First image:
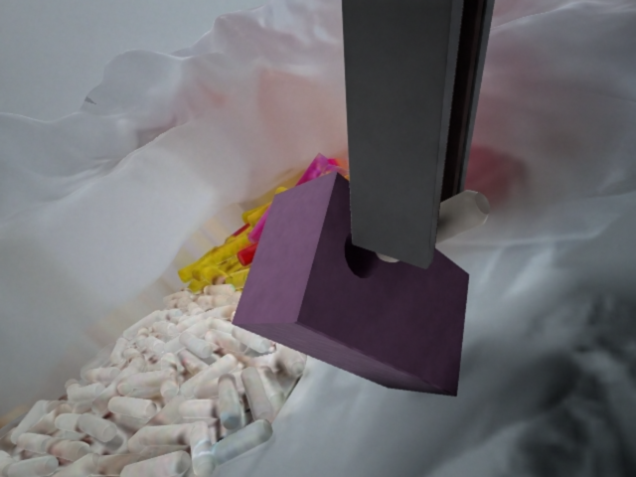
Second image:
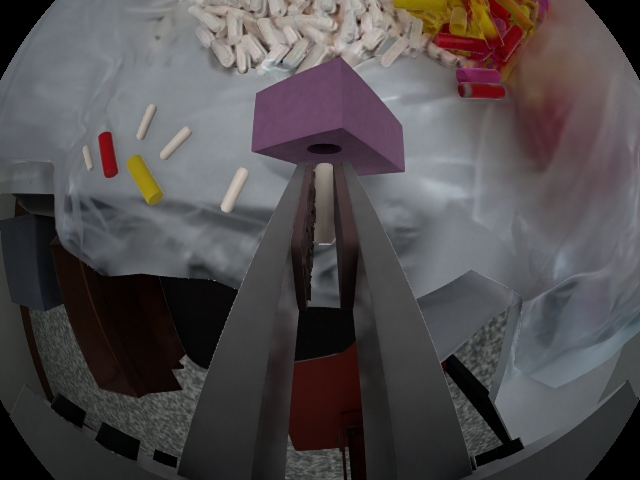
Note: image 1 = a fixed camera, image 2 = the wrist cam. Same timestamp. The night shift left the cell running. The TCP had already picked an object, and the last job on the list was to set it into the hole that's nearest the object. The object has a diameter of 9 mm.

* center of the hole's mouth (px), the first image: (362, 252)
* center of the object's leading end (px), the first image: (381, 249)
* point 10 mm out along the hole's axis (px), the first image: (389, 248)
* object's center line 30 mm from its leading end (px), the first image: (472, 208)
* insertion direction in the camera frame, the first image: [-0.66, 0.16, 0.73]
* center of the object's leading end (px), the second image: (324, 165)
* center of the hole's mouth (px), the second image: (324, 149)
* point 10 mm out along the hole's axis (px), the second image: (324, 172)
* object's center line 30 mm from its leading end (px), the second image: (324, 237)
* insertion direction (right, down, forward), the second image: [0.01, -1.00, -0.05]
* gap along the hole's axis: 0.70 cm
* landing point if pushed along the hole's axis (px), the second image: (324, 149)
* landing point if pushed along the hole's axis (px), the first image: (363, 253)

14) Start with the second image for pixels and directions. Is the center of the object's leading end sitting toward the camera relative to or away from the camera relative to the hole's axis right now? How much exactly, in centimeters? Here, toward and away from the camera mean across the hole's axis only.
away, 0.02 cm

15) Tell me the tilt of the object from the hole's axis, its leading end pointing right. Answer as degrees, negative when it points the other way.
0

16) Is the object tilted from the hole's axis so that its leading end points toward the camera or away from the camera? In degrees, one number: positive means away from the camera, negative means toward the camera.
+12

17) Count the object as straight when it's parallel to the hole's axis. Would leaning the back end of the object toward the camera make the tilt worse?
Yes
